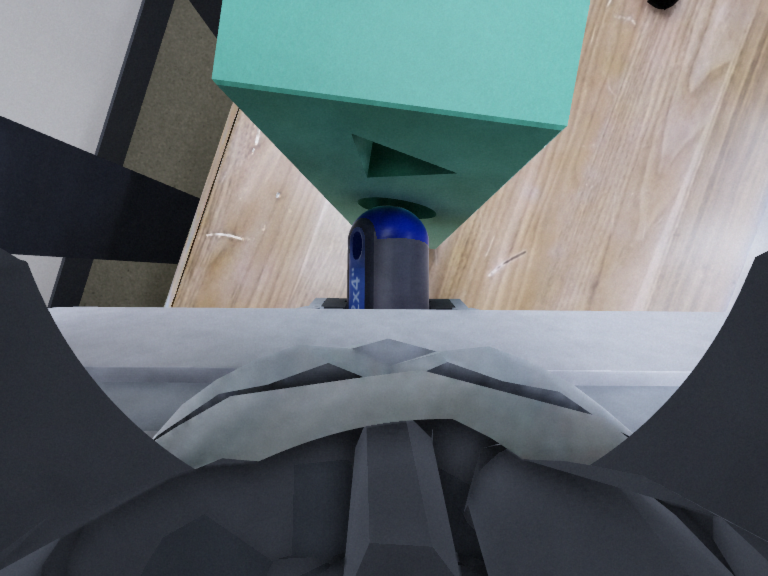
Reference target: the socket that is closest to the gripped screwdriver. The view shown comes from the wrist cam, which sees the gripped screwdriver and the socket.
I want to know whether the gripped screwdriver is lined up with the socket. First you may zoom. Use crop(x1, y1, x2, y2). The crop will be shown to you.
crop(320, 180, 500, 360)
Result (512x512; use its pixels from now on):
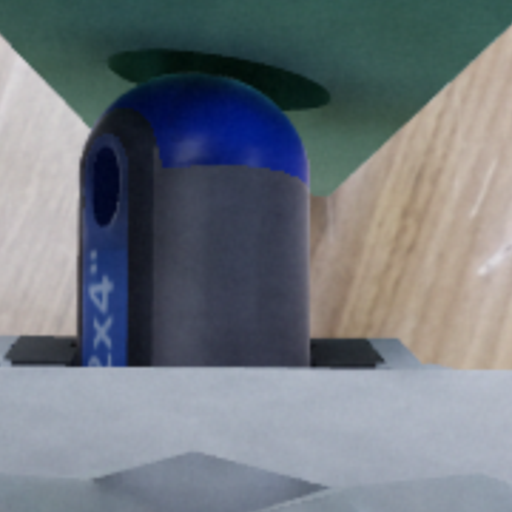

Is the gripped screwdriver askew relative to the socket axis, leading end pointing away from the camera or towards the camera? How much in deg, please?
away, 8 degrees

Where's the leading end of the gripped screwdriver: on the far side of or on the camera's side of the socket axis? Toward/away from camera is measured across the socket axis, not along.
camera's side

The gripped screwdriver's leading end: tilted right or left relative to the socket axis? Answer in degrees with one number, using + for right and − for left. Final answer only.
-9

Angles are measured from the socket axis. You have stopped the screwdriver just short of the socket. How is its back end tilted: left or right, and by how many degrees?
Right, 9°

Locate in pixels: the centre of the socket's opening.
(218, 83)

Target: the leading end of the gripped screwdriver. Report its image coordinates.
(194, 84)

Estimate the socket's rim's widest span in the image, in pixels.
227 px

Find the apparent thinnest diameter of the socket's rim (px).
49 px

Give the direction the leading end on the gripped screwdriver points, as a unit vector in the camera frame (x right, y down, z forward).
[0.01, -1.00, 0.09]

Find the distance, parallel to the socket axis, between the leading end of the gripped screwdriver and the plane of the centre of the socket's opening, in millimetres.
1.6 mm

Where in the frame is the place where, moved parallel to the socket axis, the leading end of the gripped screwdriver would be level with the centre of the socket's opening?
(196, 73)

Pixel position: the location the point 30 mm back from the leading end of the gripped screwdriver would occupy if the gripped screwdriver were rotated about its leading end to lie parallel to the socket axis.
(162, 283)
